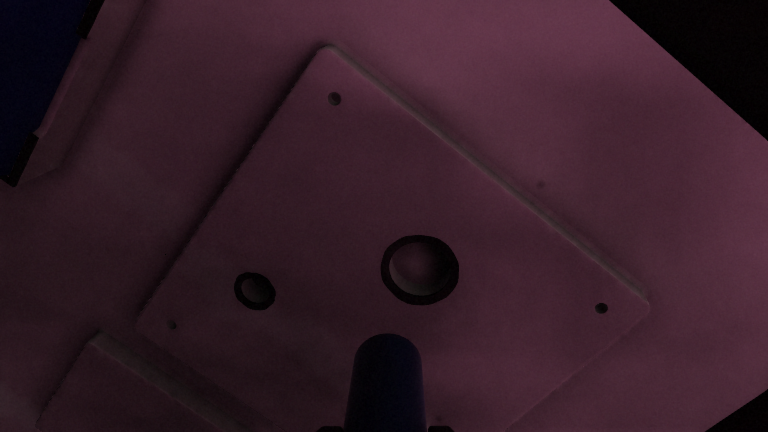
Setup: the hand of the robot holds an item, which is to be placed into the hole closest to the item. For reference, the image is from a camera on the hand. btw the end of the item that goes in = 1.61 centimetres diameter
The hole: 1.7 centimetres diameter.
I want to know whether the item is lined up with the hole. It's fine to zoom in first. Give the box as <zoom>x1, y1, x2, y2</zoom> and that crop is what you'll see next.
<zoom>260, 82, 610, 432</zoom>
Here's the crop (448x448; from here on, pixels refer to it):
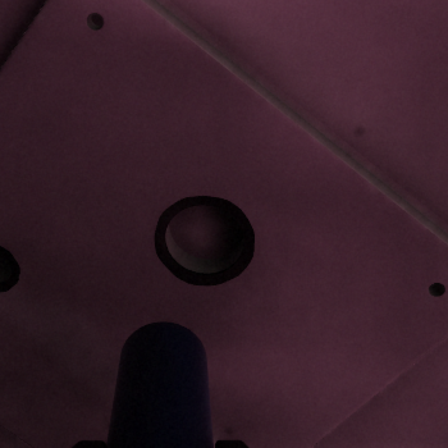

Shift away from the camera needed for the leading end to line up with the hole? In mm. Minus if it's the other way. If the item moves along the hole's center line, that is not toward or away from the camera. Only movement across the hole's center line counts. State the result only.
-10.1

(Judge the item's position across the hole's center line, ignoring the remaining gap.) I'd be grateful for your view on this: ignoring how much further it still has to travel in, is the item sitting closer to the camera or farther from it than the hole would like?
farther

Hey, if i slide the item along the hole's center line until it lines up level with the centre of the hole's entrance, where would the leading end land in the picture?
x=181, y=277

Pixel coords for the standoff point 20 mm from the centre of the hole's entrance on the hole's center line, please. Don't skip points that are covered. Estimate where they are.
x=195, y=290

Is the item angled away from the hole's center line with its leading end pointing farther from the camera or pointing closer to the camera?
Farther

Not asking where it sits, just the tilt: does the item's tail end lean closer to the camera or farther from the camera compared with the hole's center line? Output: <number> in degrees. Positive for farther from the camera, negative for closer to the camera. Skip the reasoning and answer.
-9

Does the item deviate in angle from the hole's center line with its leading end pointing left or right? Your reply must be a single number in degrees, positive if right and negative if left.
-5

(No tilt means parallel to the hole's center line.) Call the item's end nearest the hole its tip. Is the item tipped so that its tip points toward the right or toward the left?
Its tip points toward the left.

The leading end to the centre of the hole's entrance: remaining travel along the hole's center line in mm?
29.4 mm

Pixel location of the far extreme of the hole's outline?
x=197, y=274

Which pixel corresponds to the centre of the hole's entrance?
x=204, y=241

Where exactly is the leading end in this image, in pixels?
x=163, y=360

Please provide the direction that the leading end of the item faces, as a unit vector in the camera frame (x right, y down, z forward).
[0.02, -0.25, 0.97]

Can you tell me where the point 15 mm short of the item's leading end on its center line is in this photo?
x=162, y=406

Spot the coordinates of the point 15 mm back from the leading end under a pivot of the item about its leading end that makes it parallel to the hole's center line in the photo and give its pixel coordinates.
x=151, y=416
